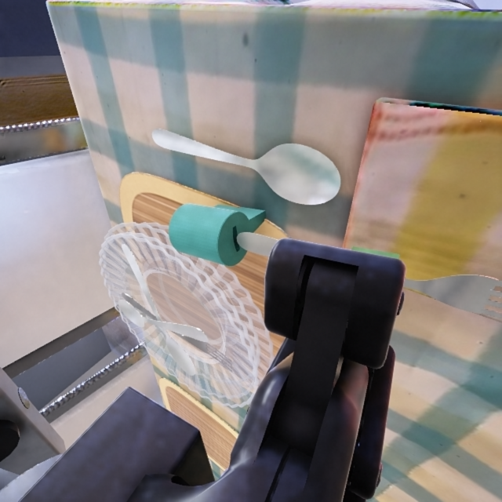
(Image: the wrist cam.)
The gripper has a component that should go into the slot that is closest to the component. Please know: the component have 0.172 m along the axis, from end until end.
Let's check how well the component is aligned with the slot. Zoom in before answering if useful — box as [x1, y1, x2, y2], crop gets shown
[180, 170, 280, 270]
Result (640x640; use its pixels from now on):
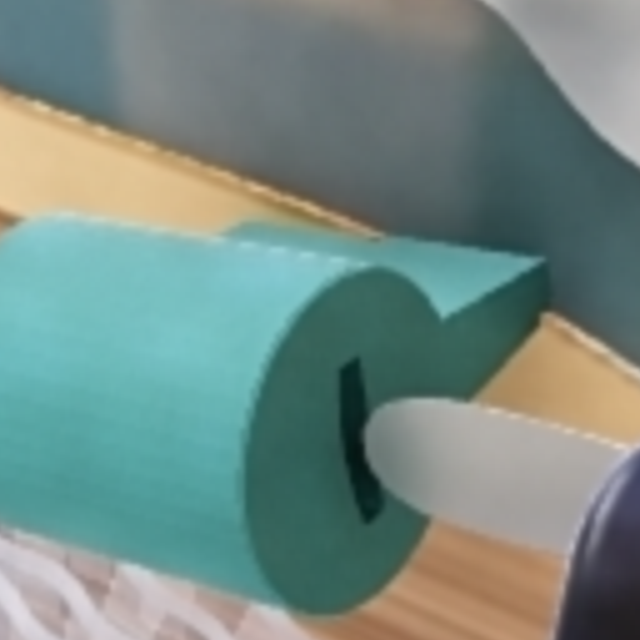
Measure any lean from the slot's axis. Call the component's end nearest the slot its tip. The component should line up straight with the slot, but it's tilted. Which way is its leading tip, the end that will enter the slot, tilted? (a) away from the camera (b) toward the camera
b
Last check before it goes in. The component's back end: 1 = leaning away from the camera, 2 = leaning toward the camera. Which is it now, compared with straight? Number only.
1
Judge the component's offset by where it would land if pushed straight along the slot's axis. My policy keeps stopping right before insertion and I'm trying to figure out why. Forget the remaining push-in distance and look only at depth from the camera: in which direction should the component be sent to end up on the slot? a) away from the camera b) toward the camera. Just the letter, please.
a
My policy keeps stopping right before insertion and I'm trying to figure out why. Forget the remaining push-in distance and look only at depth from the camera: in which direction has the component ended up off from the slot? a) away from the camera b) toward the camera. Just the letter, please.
b
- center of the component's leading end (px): (366, 444)
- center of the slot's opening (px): (358, 445)
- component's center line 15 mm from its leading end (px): (490, 473)
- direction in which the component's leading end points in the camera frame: [-0.87, -0.21, 0.44]
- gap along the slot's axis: 3.0 mm
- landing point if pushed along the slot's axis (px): (343, 439)
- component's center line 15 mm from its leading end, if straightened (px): (483, 472)
